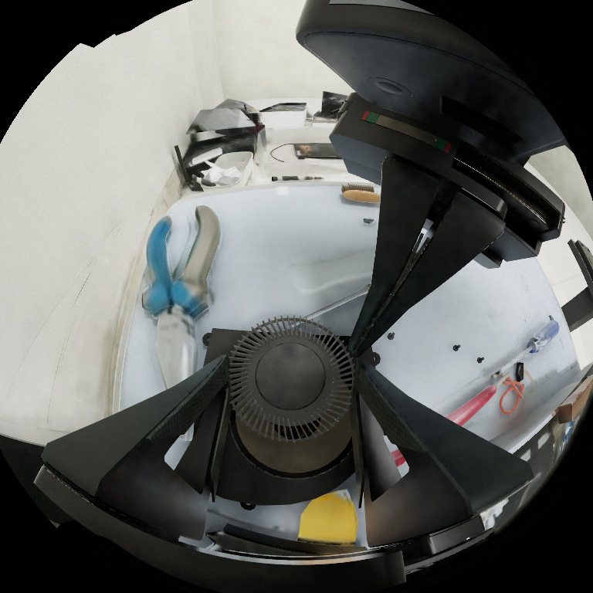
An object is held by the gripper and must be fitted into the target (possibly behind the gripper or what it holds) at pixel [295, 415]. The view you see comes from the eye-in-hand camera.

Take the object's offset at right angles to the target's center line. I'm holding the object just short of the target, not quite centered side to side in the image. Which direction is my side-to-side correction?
Rightward.
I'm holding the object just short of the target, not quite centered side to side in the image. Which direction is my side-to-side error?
Leftward.
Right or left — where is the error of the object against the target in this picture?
Left
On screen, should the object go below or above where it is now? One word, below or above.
below
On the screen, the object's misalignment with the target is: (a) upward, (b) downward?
(a) upward
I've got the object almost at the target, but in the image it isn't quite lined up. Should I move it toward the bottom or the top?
bottom
